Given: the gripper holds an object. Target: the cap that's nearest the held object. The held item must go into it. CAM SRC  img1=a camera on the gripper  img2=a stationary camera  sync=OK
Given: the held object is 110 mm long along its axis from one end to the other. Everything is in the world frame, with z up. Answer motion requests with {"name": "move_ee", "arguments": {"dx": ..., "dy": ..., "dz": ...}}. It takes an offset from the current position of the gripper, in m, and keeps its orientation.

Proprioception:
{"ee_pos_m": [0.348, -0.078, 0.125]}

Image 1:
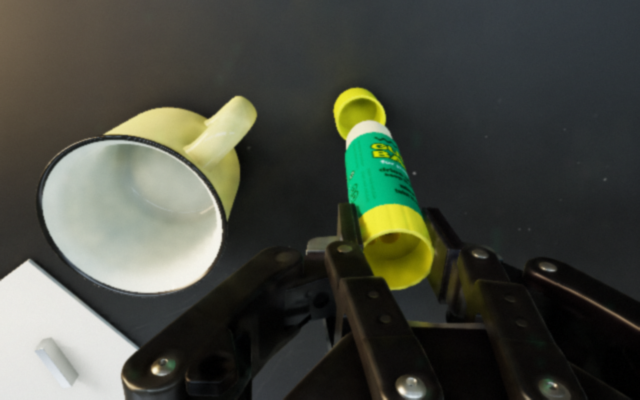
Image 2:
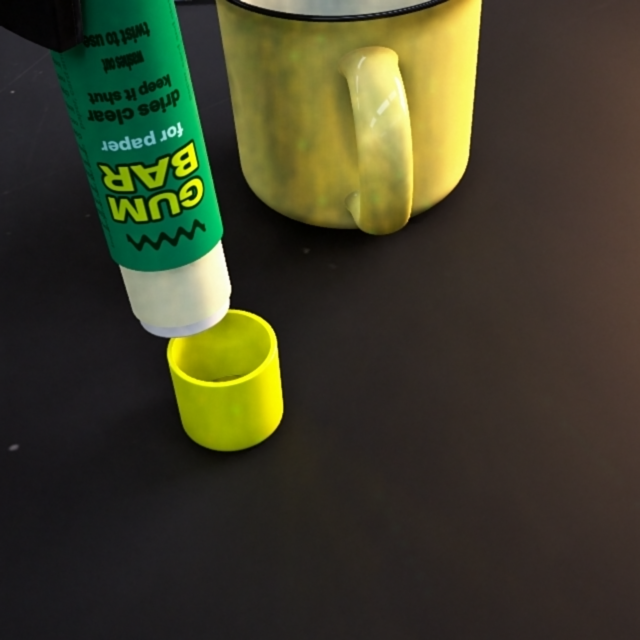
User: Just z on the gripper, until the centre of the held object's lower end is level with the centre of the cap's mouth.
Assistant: {"name": "move_ee", "arguments": {"dx": 0.000, "dy": 0.000, "dz": -0.012}}
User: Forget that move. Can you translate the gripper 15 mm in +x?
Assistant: {"name": "move_ee", "arguments": {"dx": 0.015, "dy": 0.000, "dz": 0.000}}
